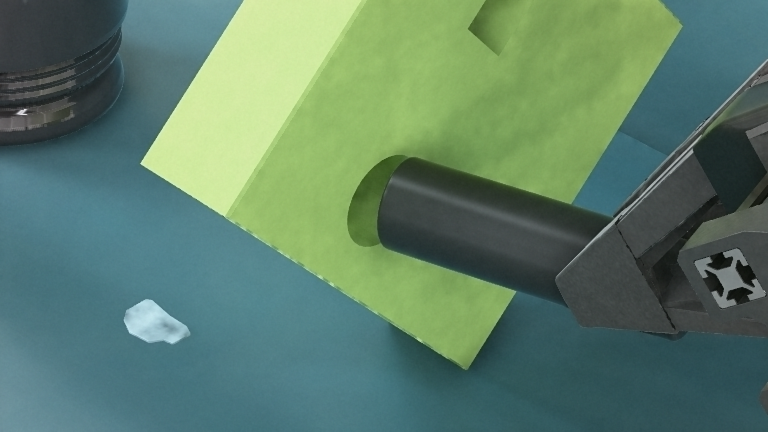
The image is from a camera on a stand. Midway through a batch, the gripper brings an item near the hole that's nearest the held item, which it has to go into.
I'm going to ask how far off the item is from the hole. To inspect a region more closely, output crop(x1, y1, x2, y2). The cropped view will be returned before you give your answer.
crop(260, 0, 650, 390)
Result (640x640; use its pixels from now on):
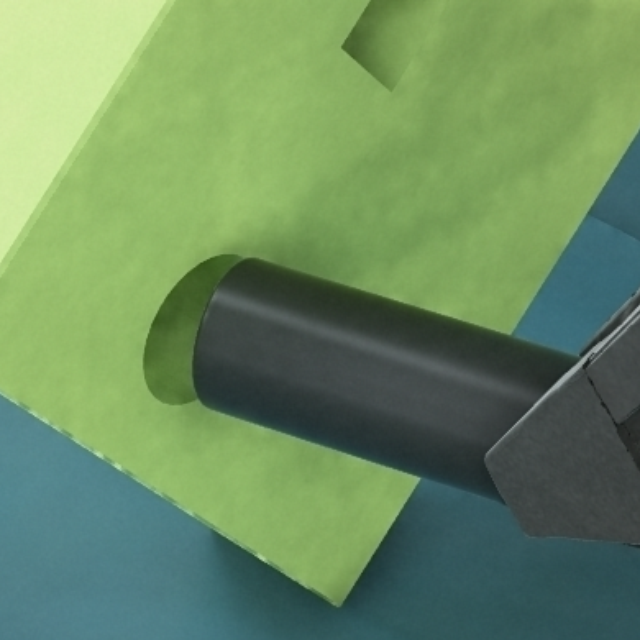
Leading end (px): (228, 332)
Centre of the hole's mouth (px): (202, 329)
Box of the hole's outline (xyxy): [143, 254, 260, 404]
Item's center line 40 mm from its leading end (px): (487, 413)
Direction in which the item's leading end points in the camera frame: [-0.87, -0.28, 0.41]
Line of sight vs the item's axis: 66°
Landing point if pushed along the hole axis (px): (201, 316)
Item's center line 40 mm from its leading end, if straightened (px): (442, 457)
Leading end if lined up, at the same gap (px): (229, 345)
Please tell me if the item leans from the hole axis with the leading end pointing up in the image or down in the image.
Down
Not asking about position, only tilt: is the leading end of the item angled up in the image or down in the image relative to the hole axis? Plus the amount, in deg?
Down, 12°
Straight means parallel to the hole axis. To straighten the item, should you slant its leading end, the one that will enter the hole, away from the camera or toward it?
away
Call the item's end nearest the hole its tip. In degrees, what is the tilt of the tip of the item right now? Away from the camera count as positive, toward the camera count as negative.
-10°
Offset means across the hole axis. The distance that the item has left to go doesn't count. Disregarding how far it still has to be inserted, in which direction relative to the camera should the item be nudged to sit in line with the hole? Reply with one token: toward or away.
away
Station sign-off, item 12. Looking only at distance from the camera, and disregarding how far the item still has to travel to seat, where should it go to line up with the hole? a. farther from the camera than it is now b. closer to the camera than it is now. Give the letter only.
a
